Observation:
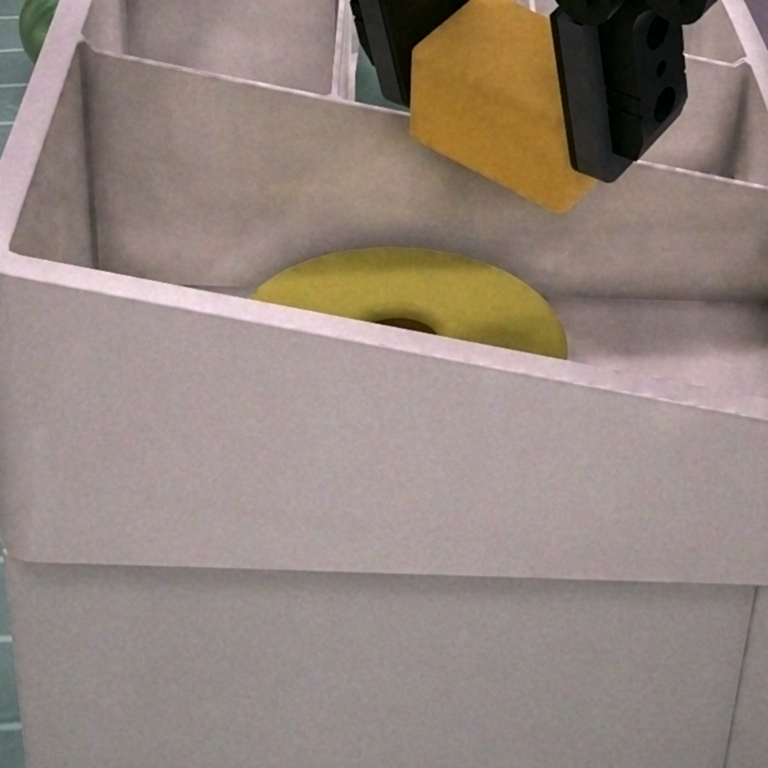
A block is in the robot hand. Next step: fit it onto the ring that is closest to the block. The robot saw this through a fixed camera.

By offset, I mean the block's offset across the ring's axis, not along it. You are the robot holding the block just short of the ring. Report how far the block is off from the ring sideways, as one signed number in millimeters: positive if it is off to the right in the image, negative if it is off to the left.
+20.7 mm
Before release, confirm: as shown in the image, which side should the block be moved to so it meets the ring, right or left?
Left
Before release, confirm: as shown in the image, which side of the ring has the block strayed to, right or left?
Right
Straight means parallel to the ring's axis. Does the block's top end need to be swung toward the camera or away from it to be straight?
The top end needs to be swung away from the camera.
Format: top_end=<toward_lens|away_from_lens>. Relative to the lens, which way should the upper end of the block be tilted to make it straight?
top_end=away_from_lens
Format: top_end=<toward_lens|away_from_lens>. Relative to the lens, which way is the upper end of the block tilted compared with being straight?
top_end=toward_lens
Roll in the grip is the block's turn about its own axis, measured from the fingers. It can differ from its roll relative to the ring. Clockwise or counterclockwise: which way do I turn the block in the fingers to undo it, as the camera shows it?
clockwise
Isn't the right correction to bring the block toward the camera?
Yes
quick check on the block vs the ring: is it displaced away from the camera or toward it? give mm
away from the camera, 15.4 mm
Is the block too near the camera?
No
